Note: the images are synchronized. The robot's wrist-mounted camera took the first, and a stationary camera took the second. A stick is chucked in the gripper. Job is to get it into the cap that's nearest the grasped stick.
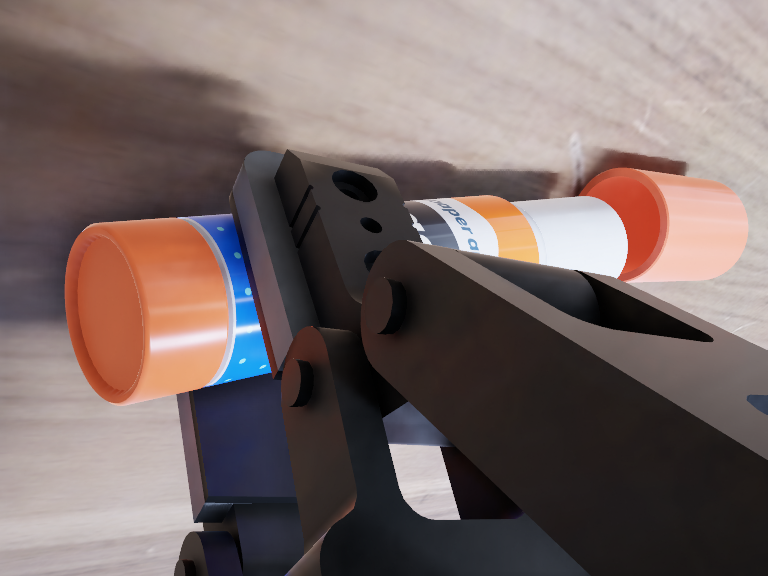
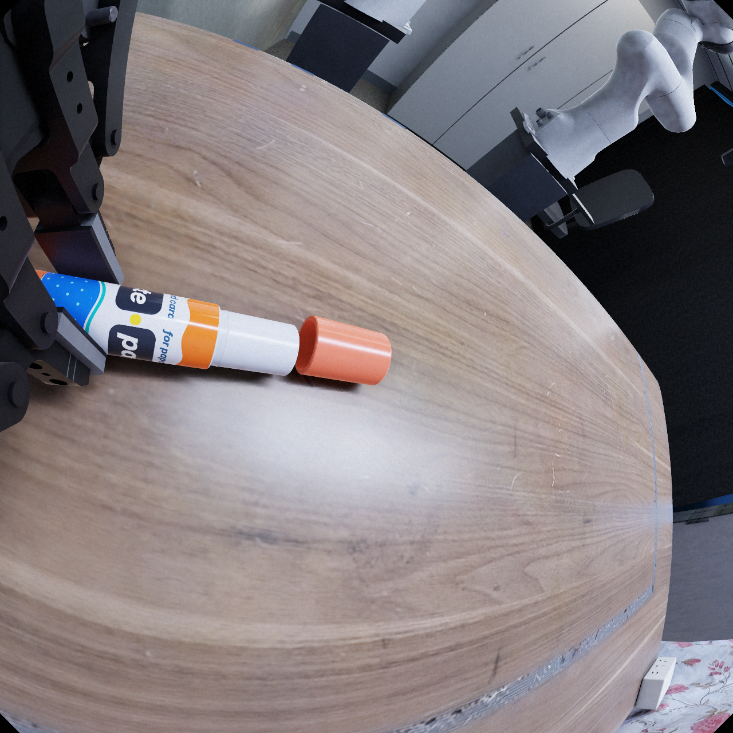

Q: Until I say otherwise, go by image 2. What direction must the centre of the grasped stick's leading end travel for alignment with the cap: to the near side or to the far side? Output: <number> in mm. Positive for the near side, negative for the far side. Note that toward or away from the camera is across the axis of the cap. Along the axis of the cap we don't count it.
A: -3.1
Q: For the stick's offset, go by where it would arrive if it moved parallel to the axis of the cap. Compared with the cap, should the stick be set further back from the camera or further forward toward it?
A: Further back
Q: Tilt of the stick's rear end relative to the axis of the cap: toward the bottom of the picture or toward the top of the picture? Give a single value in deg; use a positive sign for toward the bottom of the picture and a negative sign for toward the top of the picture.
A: 0.9
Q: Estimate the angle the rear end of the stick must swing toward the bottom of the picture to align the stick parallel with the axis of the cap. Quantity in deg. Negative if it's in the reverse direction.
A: -0.9
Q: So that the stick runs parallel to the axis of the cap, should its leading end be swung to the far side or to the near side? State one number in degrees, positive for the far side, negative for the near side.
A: -6.0
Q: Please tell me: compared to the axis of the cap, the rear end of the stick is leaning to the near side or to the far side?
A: Near side
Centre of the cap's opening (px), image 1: (616, 225)
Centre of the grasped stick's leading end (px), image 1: (585, 244)
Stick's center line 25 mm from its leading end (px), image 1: (511, 255)
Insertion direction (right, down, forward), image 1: [0.75, -0.02, 0.66]
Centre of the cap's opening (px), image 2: (305, 344)
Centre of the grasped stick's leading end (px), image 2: (287, 350)
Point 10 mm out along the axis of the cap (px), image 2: (282, 339)
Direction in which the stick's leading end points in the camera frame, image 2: [0.79, 0.14, 0.60]
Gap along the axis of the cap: 7.9 mm
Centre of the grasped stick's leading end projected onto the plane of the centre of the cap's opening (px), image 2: (306, 353)
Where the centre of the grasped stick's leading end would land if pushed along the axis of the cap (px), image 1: (607, 245)
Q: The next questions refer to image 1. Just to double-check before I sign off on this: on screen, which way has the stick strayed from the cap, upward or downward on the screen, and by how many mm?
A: Downward, 4.4 mm
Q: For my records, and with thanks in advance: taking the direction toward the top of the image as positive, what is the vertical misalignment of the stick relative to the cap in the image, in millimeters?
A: -4.4 mm
